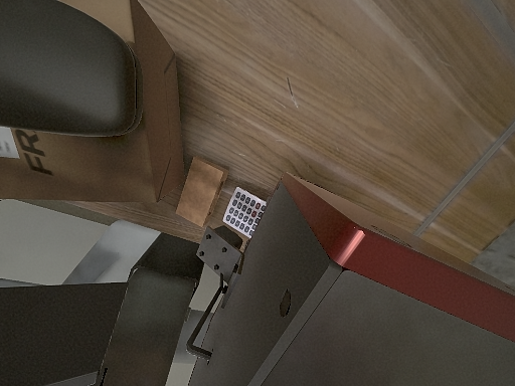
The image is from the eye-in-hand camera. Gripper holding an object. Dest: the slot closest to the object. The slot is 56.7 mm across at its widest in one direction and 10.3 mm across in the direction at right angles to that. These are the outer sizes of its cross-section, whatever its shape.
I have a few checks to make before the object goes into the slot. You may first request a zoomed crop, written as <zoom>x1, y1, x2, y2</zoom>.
<zoom>170, 130, 280, 240</zoom>
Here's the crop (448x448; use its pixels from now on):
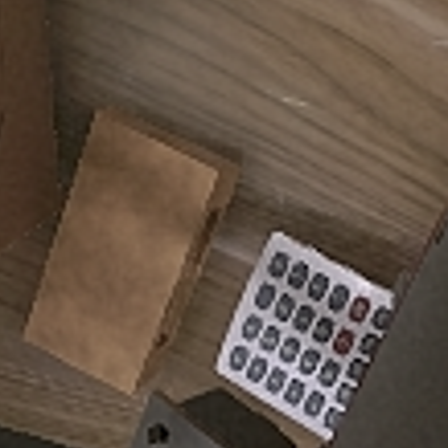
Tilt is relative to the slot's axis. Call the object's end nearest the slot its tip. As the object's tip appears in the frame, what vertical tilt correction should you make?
Tip tilted down
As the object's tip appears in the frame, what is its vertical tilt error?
Tip tilted up
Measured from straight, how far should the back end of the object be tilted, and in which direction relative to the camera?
9°, away from the camera
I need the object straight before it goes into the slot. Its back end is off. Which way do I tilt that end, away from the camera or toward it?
Away from the camera.
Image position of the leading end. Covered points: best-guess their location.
(243, 299)
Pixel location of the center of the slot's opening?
(188, 278)
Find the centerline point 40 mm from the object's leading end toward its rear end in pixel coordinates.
(343, 357)
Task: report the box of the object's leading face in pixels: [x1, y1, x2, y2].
[212, 232, 272, 365]
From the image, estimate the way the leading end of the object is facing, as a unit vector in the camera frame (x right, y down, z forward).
[-0.86, -0.46, 0.24]
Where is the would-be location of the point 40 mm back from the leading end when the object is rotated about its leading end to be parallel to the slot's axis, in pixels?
(348, 352)
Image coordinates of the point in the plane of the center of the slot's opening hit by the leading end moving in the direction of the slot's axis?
(191, 272)
